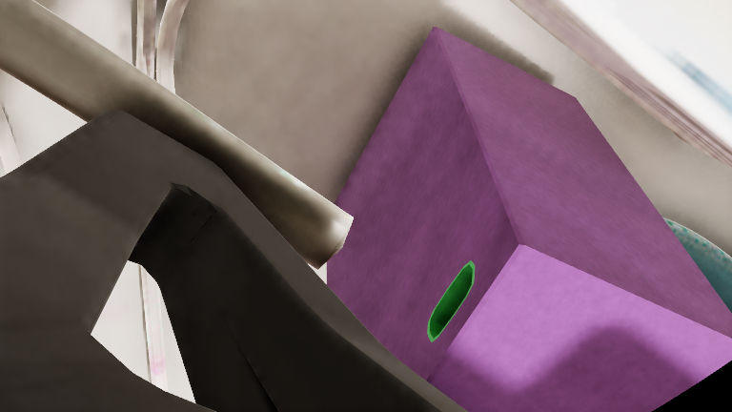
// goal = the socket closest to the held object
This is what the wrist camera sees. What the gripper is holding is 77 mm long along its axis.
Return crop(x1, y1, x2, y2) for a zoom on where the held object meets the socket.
crop(180, 52, 540, 412)
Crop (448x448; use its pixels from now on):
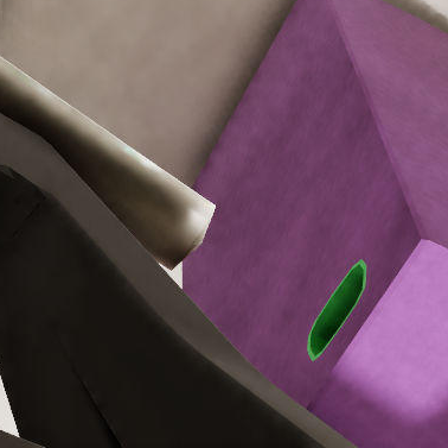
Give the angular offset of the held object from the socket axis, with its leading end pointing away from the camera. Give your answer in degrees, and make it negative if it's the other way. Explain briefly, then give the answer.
If it were straight, the held object would be seen about 76° from end-on
It's seen about 84° from end-on
Its back end leans 84 - 76 = 8° further from the camera, so its leading end points nearer to the camera
Answer: -8
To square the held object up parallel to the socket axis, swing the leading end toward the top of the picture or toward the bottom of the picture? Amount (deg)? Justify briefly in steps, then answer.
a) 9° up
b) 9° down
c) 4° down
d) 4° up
Leading end at [201, 243]
10 mm back along its center line: [110, 185]
If it were straight, that would be at [103, 201]
The difference has a component of 17.6 px toward the top of the picture
At about 10.98 px/mm, that's 17.6 / 10.98 = 1.6 mm
Its back end leans asin(1.6 / 10) = 9° that way, so its leading end points toward the bottom of the picture
Answer: a
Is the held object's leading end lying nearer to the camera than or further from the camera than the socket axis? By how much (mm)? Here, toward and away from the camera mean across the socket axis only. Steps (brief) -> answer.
Leading end at [201, 243], socket at [336, 310]
Gap along the axis ≈ 15.3 mm
Pushed straight in, it lands at [342, 303]
Its miss has a component of 2.8 px nearer to the camera
Scale that way ≈ 3.92 px/mm
Offset = 2.8 / 3.92 = 0.7 mm
Answer: Nearer, 0.7 mm
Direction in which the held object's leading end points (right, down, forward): [0.84, 0.53, 0.10]
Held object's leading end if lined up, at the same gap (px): [196, 251]
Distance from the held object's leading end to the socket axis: 1.1 mm
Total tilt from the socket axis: 12°
